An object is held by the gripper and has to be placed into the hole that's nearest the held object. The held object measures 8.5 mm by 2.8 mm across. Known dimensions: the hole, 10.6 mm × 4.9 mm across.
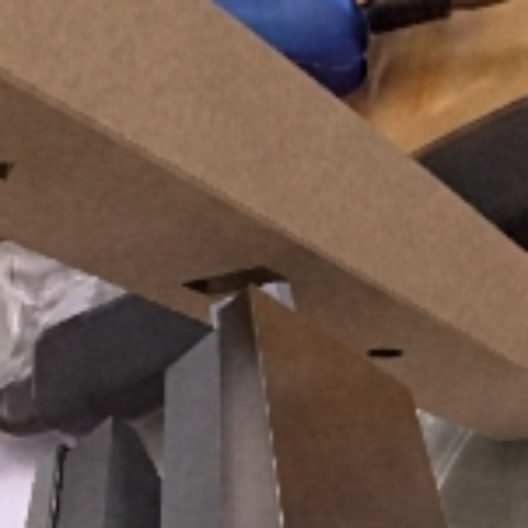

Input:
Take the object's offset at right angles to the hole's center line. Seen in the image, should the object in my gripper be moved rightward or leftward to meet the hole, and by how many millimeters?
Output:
Leftward, 2 mm
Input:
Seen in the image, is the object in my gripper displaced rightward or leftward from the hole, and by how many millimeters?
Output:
Rightward, 2 mm
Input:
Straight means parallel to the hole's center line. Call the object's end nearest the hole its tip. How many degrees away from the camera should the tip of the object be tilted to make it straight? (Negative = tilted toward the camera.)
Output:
6°
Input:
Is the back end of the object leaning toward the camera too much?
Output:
No
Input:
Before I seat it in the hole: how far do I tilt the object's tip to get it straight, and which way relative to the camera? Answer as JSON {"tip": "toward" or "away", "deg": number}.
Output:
{"tip": "away", "deg": 6}
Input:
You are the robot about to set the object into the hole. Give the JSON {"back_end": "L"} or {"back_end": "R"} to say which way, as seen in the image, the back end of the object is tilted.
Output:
{"back_end": "R"}
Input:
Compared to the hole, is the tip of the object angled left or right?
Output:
Left.
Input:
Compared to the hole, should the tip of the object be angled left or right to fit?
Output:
Right.
